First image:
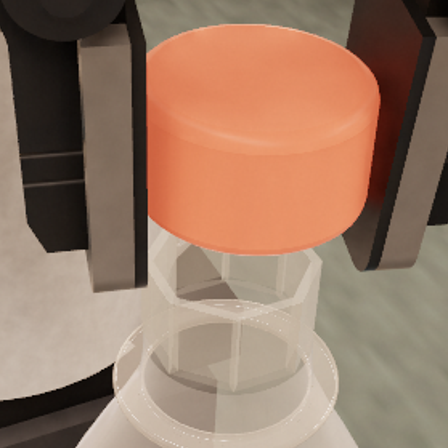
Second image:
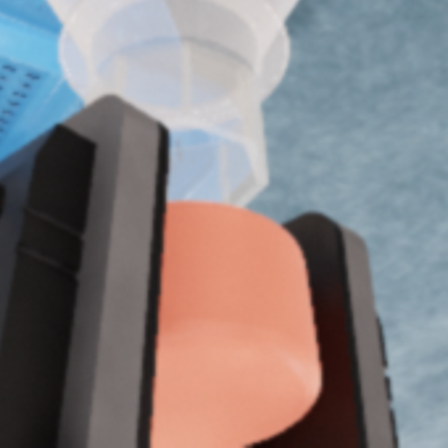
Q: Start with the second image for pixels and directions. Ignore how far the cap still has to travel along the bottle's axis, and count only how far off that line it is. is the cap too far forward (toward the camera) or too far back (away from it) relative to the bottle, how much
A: too far back, 1.6 mm
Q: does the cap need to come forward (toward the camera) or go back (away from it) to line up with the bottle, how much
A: forward, 1.6 mm
